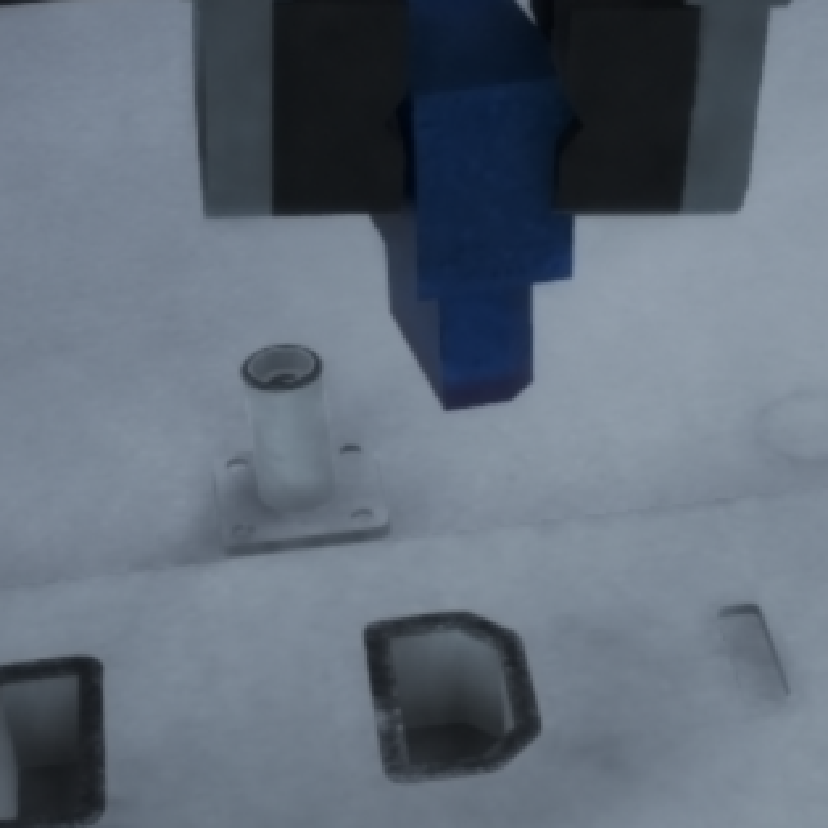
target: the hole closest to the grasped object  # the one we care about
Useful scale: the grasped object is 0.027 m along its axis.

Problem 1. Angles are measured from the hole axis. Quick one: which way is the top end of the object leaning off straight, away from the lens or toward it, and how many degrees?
Away from the lens, 2°
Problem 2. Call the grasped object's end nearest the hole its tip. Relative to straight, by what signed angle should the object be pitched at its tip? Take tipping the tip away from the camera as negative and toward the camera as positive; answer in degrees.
-2°
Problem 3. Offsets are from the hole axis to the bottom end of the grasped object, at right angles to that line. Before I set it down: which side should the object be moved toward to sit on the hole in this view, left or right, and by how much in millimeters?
Left, 3 millimeters
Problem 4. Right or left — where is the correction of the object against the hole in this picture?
Left
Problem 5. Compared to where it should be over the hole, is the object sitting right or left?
right
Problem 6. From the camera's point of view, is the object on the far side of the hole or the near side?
The far side
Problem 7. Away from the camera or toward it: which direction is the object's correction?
Toward the camera.
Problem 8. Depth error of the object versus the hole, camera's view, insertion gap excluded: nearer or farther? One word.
farther
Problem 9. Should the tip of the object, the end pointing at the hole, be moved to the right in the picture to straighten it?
Yes
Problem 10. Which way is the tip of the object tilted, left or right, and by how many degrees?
Left, 2 degrees
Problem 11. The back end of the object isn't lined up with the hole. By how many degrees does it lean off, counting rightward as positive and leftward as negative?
+2°
